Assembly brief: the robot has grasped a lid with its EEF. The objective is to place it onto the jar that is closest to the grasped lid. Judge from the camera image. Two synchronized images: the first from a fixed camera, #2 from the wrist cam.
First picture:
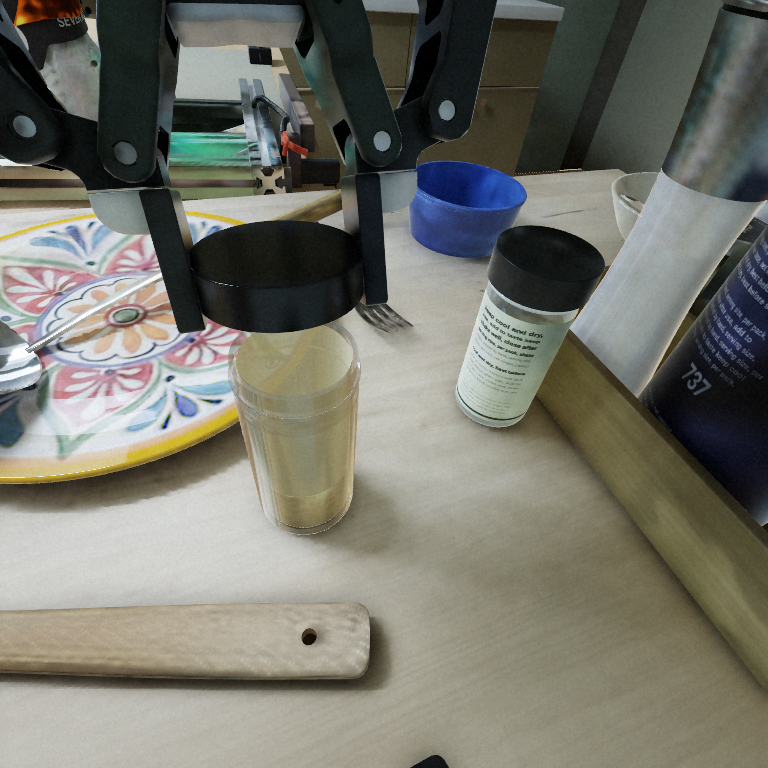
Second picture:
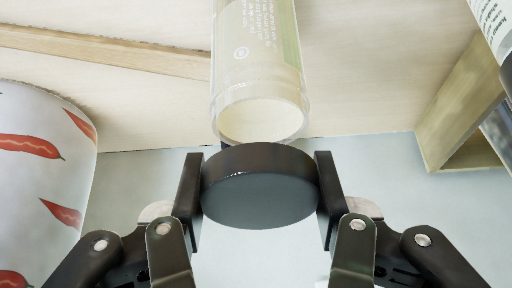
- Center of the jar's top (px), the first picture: (294, 352)
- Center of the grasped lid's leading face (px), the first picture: (282, 289)
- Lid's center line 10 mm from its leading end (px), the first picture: (278, 258)
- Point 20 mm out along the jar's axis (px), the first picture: (290, 306)
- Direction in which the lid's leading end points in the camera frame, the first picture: [-0.03, 0.77, 0.63]
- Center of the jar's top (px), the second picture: (260, 126)
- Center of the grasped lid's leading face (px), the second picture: (258, 177)
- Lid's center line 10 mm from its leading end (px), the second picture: (259, 198)
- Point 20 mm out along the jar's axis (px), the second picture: (262, 164)
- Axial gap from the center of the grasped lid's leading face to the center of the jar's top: 26.4 mm
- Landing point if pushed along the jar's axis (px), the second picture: (256, 125)
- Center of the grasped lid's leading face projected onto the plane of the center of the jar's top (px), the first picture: (288, 352)
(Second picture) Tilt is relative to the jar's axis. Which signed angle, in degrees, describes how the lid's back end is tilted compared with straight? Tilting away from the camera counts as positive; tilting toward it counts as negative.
-7.9°
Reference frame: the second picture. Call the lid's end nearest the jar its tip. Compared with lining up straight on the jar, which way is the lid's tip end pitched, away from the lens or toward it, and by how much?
Away from the lens, 7.9°
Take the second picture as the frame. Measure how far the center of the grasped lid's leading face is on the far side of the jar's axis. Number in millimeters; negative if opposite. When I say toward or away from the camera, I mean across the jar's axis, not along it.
-0.5
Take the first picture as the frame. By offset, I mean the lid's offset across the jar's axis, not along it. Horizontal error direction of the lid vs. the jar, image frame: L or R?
L
